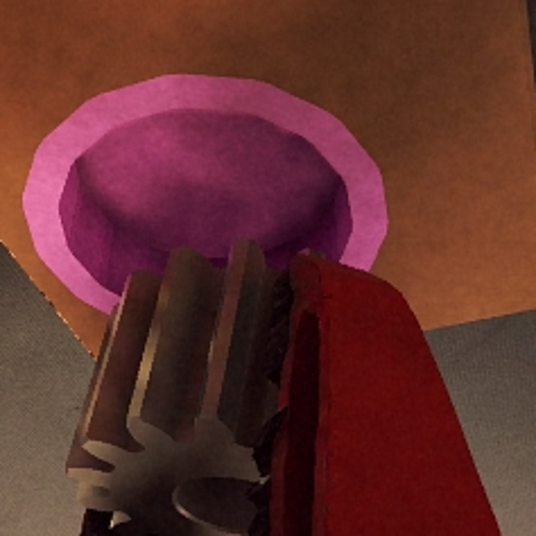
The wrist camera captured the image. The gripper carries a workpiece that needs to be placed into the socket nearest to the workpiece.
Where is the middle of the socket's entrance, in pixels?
(206, 227)
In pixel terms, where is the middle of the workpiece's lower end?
(263, 341)
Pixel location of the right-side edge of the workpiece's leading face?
(416, 362)
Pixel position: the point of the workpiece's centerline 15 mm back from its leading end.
(247, 434)
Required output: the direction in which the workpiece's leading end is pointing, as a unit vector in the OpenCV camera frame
[0.15, -0.80, 0.58]
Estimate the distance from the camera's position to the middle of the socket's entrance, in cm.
14.0 cm
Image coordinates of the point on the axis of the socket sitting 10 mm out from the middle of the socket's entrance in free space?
(203, 274)
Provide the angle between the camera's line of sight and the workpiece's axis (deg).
54
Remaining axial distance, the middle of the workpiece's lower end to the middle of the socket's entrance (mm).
24.4 mm
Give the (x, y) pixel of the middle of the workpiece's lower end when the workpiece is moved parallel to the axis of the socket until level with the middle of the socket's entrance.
(263, 218)
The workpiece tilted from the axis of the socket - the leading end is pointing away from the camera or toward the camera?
Toward
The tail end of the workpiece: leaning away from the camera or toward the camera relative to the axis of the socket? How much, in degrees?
2° away
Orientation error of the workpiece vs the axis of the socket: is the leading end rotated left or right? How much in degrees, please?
7° right
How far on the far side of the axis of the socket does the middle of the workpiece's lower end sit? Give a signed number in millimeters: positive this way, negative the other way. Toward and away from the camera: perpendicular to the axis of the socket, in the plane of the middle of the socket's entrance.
-2.5
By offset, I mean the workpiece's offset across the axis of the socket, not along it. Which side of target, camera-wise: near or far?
Near.
